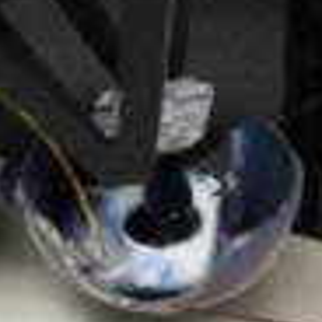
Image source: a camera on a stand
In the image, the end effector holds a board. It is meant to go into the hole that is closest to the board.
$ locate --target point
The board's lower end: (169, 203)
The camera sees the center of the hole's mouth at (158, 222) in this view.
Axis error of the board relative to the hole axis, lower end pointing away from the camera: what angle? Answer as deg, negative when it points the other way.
-5
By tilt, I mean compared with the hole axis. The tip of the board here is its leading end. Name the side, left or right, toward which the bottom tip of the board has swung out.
right
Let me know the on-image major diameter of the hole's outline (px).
73 px
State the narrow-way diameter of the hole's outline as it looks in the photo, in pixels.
45 px
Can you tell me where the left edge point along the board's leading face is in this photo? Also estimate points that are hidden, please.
(145, 207)
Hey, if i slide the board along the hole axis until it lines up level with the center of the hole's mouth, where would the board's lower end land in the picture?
(170, 215)
